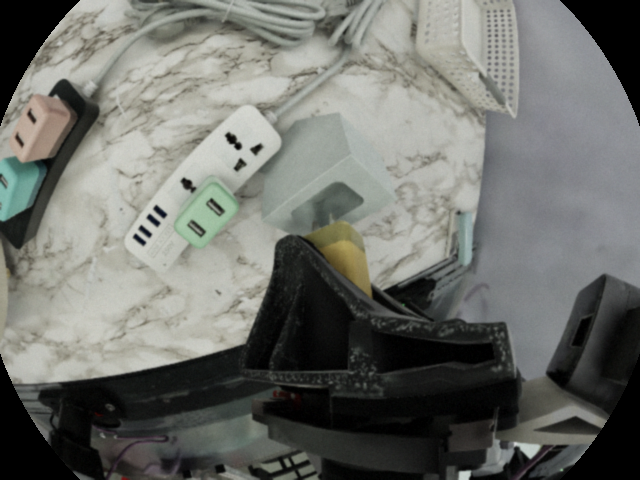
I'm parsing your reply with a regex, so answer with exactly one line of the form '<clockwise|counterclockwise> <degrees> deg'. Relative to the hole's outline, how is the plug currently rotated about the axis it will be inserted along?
clockwise 8 deg
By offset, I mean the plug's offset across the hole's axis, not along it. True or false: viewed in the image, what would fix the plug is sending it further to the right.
True
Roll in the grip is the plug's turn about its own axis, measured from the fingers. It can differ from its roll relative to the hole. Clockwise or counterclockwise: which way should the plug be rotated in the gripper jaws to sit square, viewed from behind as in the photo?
Counterclockwise
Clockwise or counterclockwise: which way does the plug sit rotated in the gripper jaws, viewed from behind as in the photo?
Clockwise
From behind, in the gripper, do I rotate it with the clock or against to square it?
against
